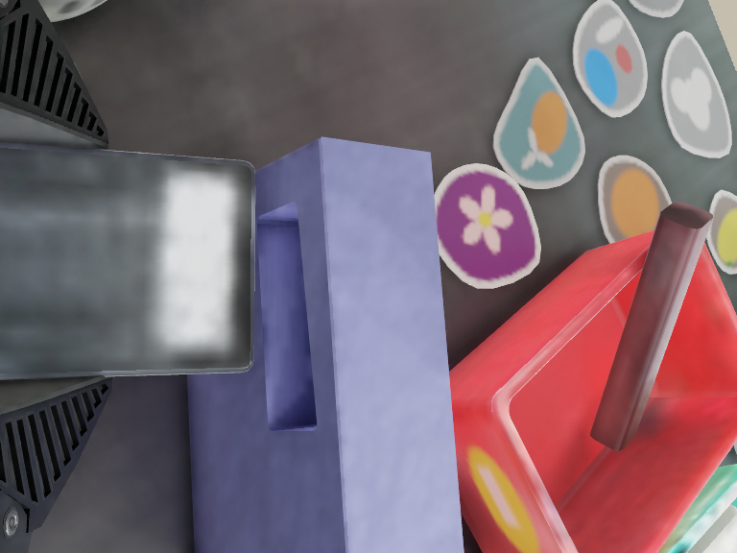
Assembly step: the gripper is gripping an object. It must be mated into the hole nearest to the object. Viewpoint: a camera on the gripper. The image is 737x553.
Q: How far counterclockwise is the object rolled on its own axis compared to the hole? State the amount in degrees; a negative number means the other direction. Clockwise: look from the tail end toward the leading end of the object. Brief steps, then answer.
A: Across its leading end, its midline runs from (245, 366) to (249, 165)
Matched to the hole, that would run from (249, 367) to (244, 168)
So it's rolled about 10° clockwise
Final answer: -10

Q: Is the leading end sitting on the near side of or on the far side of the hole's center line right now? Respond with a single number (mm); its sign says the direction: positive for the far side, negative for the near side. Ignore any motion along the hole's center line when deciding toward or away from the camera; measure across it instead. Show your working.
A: Leading end at (247, 266), hole at (285, 317)
Gap along the axis ≈ 9.8 mm
Pushed straight in, it lands at (280, 267)
Its miss has a component of 5.7 px to the far side
Scale that way ≈ 1.91 px/mm
Offset = 5.7 / 1.91 = 3.0 mm
Final answer: 3.0

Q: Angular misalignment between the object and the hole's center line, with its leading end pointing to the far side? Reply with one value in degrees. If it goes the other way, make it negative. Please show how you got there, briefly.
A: If it were straight, the object would be seen about 62° from end-on
It's seen about 74° from end-on
Its tail end leans 74 - 62 = 12° to the far side, so its leading end points to the near side
Final answer: -12

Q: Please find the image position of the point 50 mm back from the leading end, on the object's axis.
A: (42, 261)

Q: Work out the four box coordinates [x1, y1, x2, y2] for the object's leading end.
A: [235, 164, 257, 369]

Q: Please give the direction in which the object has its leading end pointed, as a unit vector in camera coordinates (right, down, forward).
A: [0.91, 0.02, 0.41]

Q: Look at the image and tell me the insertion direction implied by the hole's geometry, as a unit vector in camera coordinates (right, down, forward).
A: [0.81, 0.02, 0.59]
